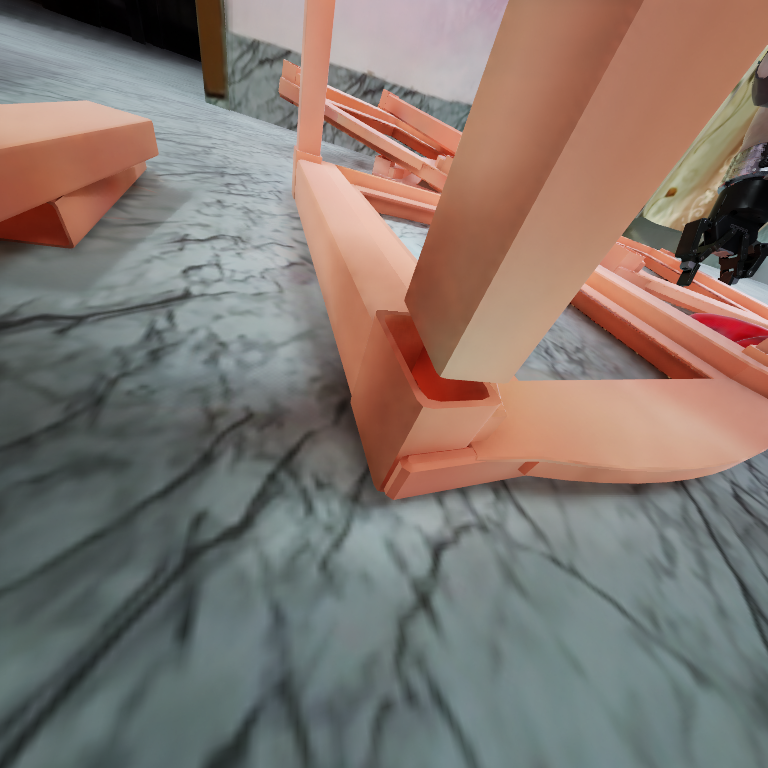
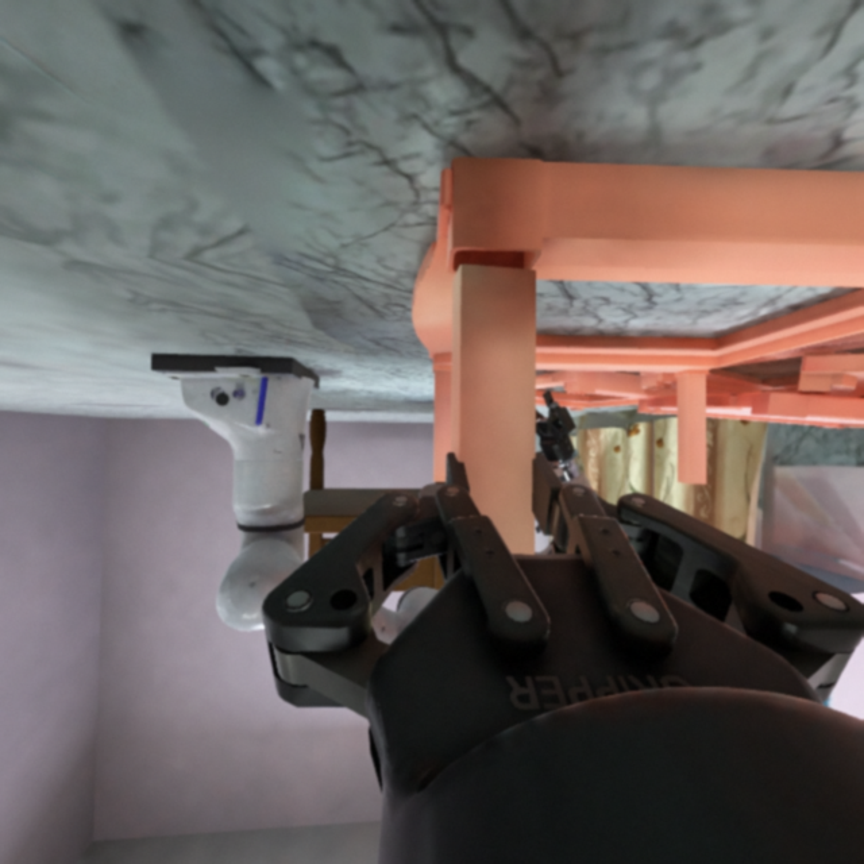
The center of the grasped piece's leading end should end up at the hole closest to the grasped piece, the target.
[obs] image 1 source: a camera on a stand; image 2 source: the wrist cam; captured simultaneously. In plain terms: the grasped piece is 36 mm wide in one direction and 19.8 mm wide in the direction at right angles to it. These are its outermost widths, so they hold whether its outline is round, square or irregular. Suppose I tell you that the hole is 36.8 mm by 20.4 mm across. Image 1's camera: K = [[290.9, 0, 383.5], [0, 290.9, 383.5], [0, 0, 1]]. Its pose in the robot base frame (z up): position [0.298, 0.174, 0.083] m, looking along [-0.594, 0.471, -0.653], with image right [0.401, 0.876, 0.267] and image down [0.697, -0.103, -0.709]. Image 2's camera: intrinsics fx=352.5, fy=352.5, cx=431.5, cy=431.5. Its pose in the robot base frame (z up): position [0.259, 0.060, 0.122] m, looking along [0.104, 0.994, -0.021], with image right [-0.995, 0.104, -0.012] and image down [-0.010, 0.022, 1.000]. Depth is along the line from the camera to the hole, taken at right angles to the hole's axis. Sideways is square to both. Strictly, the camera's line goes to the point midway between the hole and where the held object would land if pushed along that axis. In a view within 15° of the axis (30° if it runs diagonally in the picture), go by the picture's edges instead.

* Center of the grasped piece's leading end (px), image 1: (450, 335)
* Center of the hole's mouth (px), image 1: (432, 352)
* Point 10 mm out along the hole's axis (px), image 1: (447, 321)
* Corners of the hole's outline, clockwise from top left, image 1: (380, 313), (436, 318), (495, 399), (425, 403)
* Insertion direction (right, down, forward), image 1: [-0.27, 0.71, 0.65]
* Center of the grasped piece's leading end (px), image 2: (492, 276)
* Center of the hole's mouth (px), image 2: (492, 262)
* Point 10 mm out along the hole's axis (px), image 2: (492, 283)
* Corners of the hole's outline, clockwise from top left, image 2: (454, 249), (538, 251), (525, 273), (450, 271)
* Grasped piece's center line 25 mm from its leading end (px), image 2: (492, 329)
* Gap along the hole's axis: 5 mm
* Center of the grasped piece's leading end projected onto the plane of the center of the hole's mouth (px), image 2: (492, 266)
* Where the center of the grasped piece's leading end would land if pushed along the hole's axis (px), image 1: (443, 350)
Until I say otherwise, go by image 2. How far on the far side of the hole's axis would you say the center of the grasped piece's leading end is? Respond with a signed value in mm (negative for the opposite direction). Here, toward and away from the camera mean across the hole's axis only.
4
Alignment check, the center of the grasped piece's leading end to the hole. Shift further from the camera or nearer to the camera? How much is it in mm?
4 mm nearer
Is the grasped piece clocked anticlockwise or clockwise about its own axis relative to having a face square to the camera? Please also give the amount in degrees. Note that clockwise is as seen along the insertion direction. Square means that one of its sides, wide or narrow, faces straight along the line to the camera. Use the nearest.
18° clockwise
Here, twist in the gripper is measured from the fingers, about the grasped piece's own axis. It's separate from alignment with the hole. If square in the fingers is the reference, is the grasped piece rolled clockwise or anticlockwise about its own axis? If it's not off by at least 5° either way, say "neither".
Clockwise
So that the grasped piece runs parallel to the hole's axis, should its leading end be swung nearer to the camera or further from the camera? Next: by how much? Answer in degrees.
0°
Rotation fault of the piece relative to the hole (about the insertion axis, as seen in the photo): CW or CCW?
CW
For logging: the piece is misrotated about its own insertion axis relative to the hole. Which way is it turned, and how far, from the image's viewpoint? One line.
clockwise 7 degrees
